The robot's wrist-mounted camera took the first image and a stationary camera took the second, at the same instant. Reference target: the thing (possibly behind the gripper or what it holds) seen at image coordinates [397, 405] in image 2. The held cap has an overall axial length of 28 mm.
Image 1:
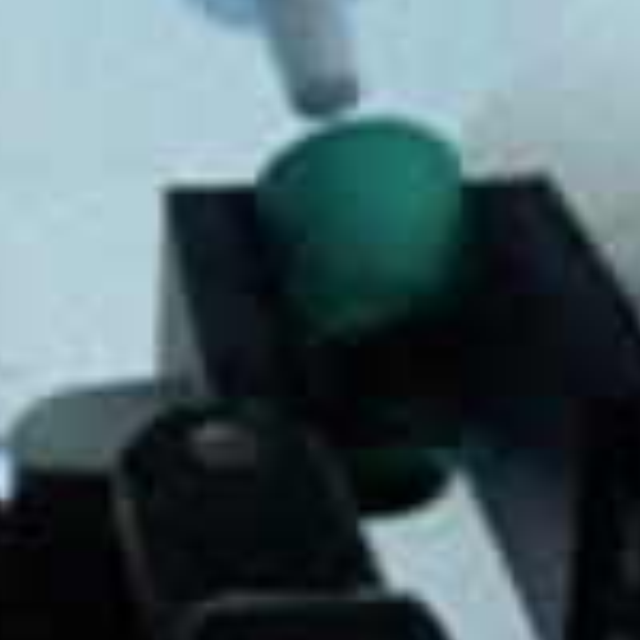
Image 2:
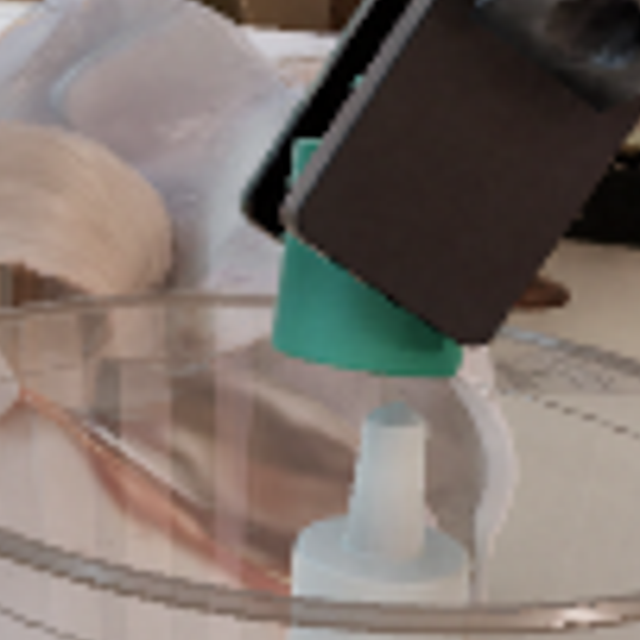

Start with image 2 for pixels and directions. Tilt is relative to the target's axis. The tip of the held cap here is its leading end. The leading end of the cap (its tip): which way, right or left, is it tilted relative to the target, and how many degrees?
Left, 3°
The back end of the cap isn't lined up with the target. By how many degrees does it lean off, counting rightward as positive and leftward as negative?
+3°
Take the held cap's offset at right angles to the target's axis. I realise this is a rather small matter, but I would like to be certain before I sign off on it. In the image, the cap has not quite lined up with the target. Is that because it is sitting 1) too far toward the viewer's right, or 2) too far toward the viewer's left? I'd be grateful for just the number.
2
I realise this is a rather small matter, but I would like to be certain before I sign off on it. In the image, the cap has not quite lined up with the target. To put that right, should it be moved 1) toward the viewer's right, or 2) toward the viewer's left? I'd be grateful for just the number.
1
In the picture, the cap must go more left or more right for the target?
More right
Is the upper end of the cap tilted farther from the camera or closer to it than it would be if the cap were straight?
farther
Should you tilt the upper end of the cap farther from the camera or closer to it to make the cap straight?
closer
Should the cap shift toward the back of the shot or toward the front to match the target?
Toward the back
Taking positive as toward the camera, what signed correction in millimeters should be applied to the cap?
-2 mm
